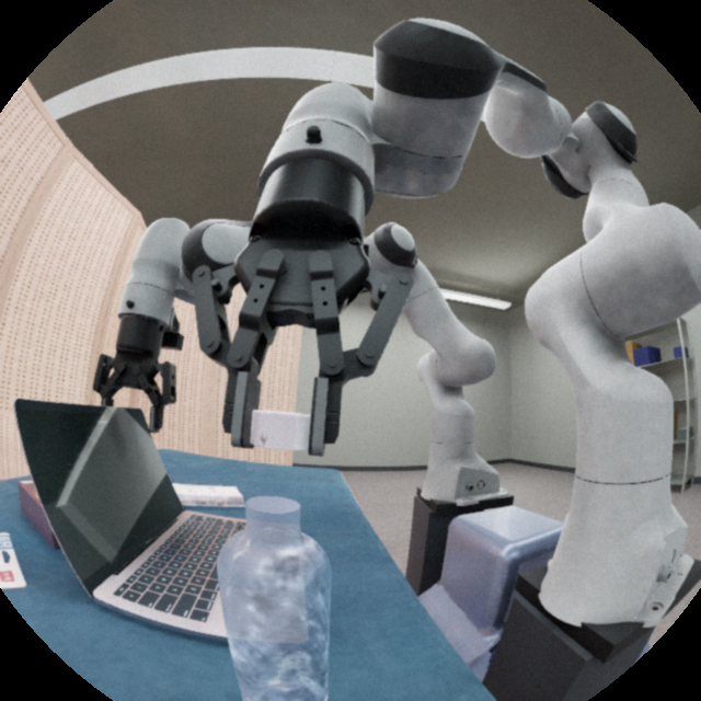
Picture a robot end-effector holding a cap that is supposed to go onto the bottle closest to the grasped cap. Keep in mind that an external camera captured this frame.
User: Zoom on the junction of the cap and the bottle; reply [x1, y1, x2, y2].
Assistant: [200, 360, 380, 540]
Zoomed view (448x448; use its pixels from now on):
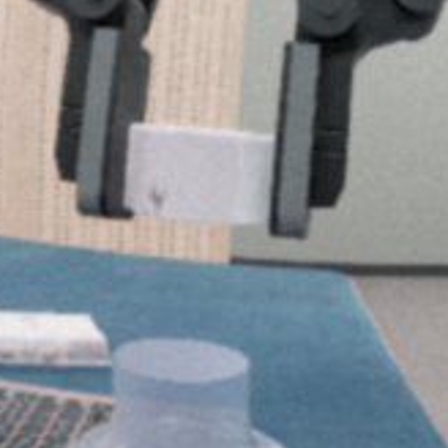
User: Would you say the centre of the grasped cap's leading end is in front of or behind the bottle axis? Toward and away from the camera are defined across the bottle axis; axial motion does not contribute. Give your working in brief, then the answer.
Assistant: Lower end at (201, 212), bottle at (181, 358)
Gap along the axis ≈ 27.3 mm
Pushed straight on, it lands at (196, 336)
Its miss has a component of 22.6 px away from the viewer
Scale that way ≈ 1.47 px/mm
Offset = 22.6 / 1.47 = 15.4 mm
Answer: behind
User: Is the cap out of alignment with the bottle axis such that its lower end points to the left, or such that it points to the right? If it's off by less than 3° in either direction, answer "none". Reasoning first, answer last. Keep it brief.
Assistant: Lower end at (201, 212)
10 mm back along its center line: (204, 164)
If it were straight, that would be at (204, 164)
The difference has a component of 0.4 px to the right
At about 4.8 px/mm, that's 0.4 / 4.8 = 0.1 mm
Its rear end leans asin(0.1 / 10) = 1° that way, so its lower end points to the left
Answer: none
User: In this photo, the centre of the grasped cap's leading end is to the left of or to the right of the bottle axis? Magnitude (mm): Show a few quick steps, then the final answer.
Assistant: Lower end at (201, 212), bottle at (181, 358)
Gap along the axis ≈ 27.3 mm
Pushed straight on, it lands at (196, 336)
Its miss has a component of 14.2 px to the right
Scale that way ≈ 4.99 px/mm
Offset = 14.2 / 4.99 = 2.8 mm
Answer: 2.8 mm right
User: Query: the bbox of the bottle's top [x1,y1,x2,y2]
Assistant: [112, 338, 249, 381]
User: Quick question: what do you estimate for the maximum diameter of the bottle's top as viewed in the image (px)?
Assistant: 137
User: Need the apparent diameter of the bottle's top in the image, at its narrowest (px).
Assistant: 42
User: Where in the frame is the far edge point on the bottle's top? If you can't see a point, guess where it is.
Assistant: (182, 338)
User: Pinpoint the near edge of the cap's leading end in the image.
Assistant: (201, 223)
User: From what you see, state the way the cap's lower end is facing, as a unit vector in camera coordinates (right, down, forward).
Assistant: [-0.07, 0.98, -0.20]
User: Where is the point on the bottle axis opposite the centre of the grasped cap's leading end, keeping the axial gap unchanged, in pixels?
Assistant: (186, 221)
